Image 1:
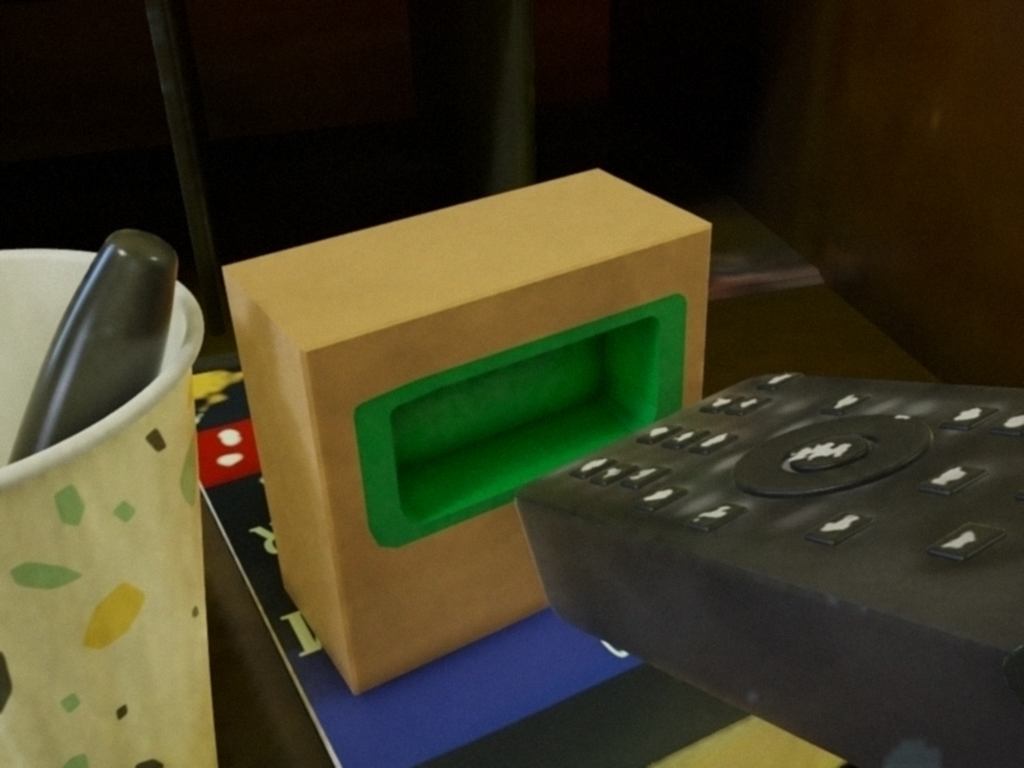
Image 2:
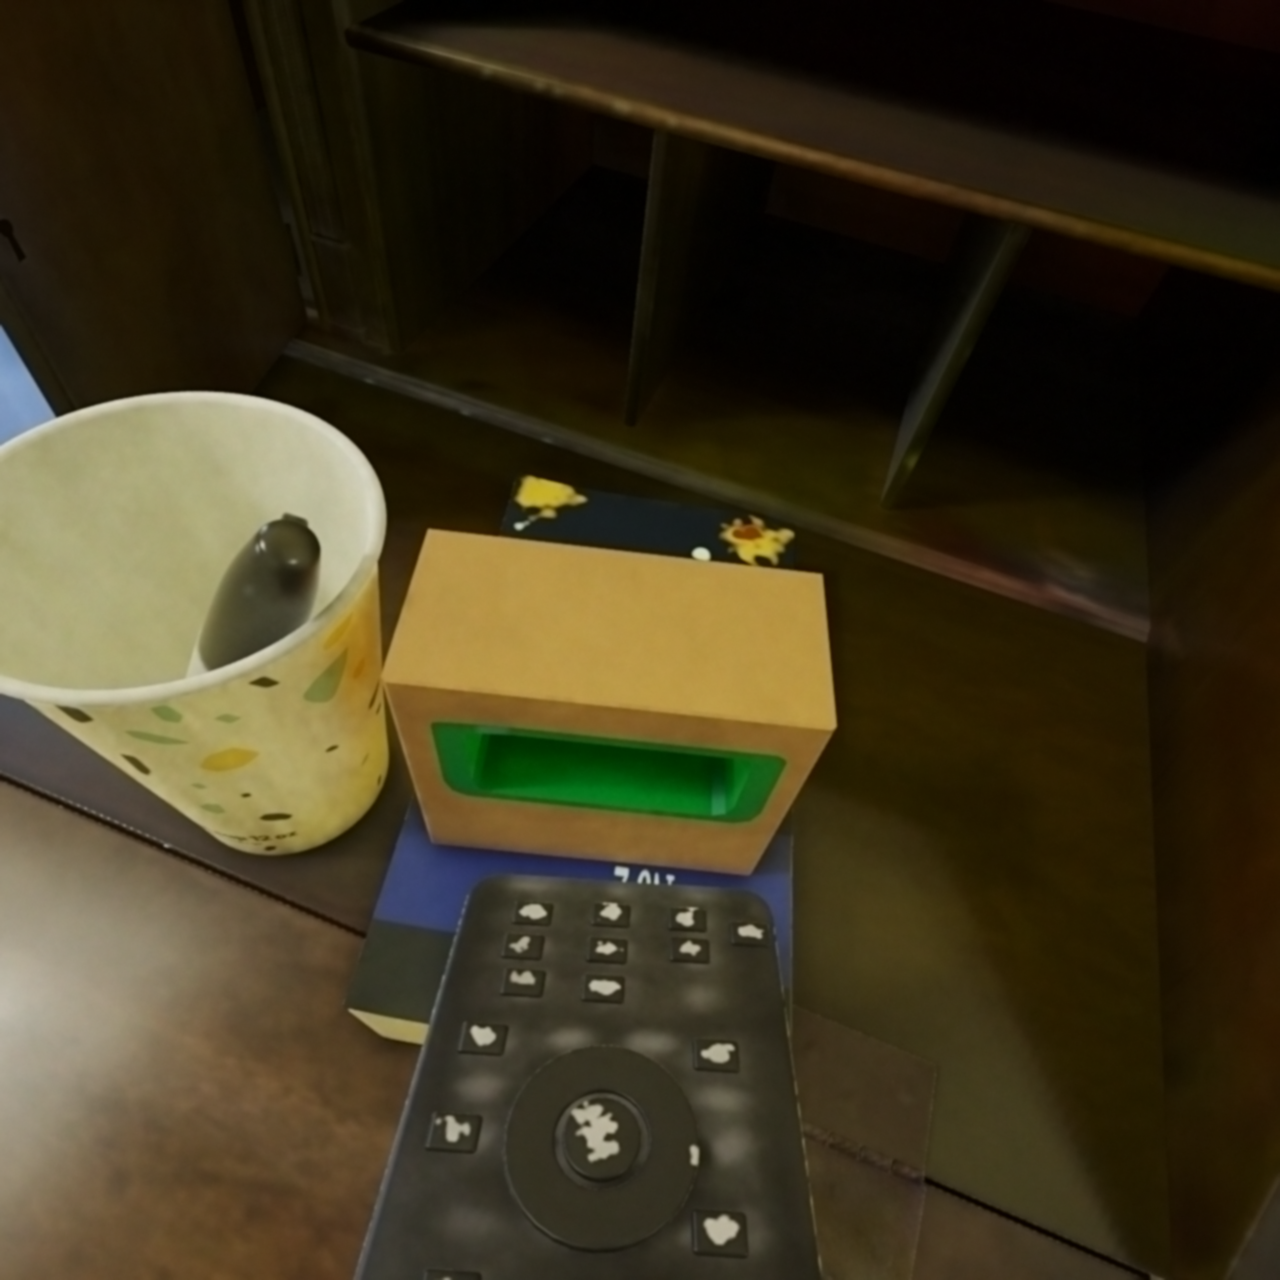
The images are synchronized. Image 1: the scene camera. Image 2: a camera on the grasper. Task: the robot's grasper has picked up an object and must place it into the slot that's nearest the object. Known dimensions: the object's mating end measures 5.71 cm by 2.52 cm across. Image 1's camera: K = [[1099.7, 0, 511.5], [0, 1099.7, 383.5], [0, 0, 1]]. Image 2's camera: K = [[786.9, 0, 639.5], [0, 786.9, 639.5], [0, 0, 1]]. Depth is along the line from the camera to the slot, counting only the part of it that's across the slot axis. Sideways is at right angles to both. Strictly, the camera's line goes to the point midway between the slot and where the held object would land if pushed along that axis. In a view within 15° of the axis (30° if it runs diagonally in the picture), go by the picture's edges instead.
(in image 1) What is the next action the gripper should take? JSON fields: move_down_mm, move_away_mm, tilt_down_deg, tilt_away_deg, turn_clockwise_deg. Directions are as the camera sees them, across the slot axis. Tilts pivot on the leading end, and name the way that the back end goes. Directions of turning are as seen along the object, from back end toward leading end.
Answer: {"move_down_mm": 4.3, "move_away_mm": -3.6, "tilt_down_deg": 14, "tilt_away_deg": 19, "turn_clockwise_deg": 4}
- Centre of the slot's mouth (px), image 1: (535, 419)
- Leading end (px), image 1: (655, 487)
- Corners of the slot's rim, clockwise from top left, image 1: (388, 405), (660, 312), (656, 431), (403, 532)
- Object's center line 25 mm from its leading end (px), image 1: (744, 508)
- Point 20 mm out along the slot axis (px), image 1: (593, 468)
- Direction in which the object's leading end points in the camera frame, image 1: [-0.45, -0.05, 0.89]
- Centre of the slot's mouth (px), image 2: (605, 776)
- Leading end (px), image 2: (619, 920)
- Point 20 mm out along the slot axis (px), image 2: (596, 864)
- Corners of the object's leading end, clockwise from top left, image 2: (484, 869), (759, 886), (745, 967), (489, 950)
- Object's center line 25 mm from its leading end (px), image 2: (610, 1037)
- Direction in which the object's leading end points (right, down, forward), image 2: [0.04, -0.49, 0.87]
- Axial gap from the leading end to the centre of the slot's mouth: 30.9 mm
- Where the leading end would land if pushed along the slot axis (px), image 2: (631, 779)
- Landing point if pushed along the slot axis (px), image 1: (559, 410)
